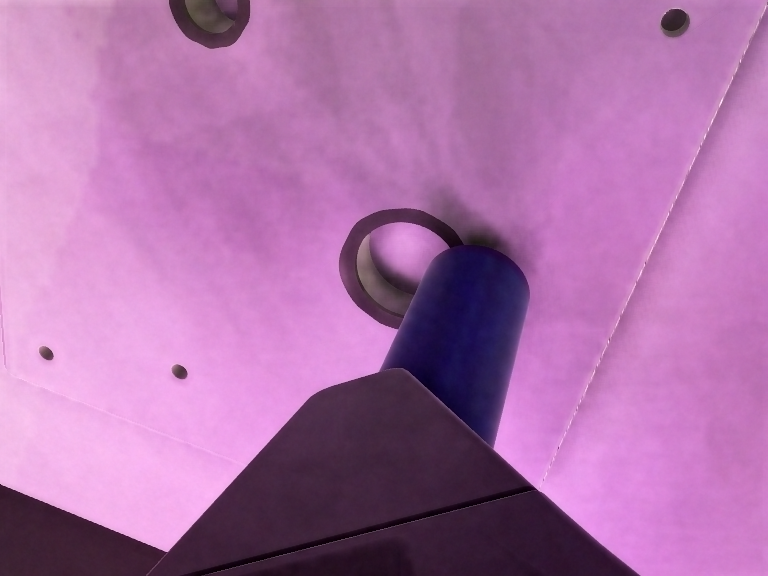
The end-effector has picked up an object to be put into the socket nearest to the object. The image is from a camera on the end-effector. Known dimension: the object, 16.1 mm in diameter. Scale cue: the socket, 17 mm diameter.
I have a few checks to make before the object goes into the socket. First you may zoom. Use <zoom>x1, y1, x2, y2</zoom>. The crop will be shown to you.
<zoom>270, 80, 670, 480</zoom>
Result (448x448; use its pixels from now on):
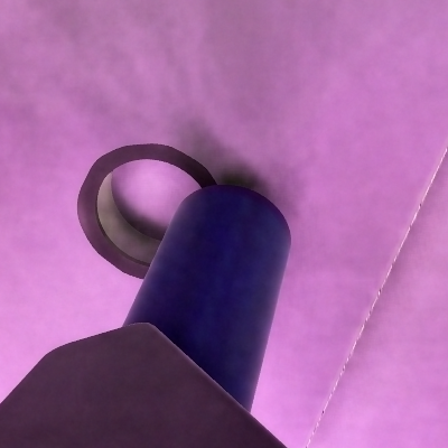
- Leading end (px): (231, 234)
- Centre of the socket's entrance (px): (152, 215)
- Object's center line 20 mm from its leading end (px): (196, 331)
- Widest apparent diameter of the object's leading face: 121 px
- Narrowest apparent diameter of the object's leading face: 97 px
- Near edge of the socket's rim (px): (174, 165)
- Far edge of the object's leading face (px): (209, 276)
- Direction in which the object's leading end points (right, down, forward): [0.29, -0.55, 0.78]
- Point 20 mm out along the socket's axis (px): (111, 289)
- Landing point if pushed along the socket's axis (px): (236, 220)

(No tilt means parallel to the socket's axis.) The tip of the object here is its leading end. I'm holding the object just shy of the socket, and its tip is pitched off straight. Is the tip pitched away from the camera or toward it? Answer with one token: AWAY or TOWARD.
TOWARD

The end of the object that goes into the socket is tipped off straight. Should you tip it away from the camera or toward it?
away

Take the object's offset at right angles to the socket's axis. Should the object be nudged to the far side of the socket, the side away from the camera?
Yes
